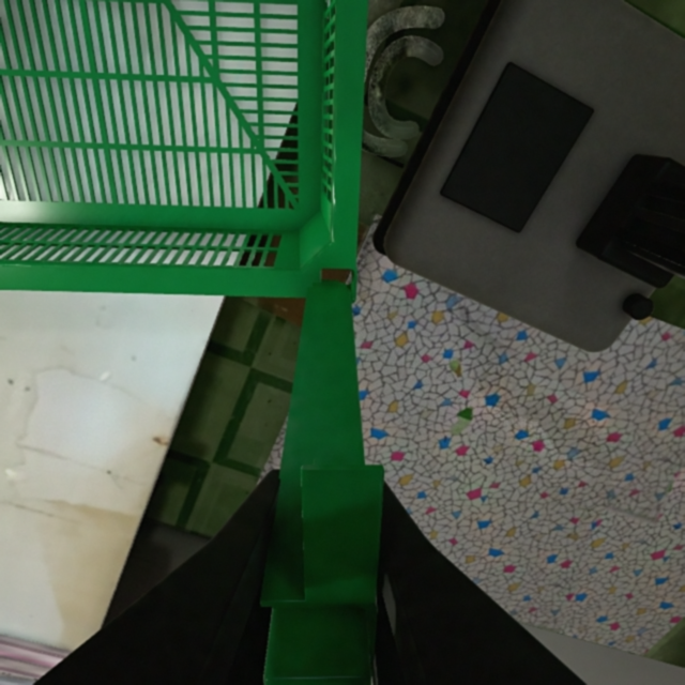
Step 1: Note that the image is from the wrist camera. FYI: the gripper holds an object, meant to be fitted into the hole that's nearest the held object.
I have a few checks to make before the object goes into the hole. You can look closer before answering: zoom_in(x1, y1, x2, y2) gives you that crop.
zoom_in(270, 240, 380, 350)
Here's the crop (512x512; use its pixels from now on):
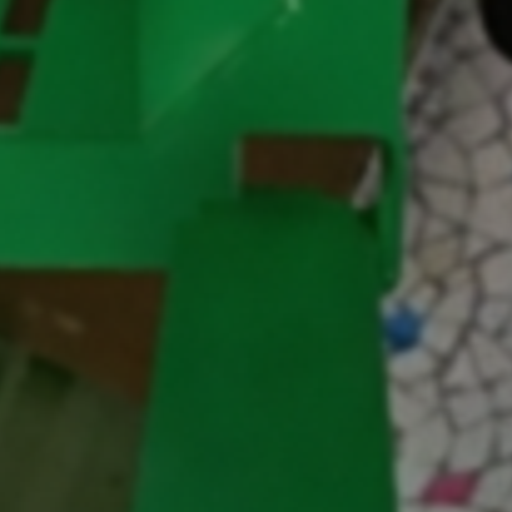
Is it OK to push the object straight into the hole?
Not yet. Shift the object 3.3 mm right and 4.5 mm toward the camera. Then slide it straight in.
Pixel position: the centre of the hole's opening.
[312, 210]
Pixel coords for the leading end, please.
[278, 271]
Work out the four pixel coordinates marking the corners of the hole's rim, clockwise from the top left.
[234, 131], [394, 136], [387, 286], [232, 282]
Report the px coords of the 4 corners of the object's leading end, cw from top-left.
[200, 197], [356, 198], [354, 343], [202, 342]
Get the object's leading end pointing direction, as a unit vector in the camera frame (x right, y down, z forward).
[-0.01, -0.44, 0.90]
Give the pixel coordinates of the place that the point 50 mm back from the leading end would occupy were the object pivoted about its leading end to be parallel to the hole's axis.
[270, 482]
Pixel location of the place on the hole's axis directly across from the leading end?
[312, 229]
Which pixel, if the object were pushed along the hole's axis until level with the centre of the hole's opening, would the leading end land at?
[279, 251]
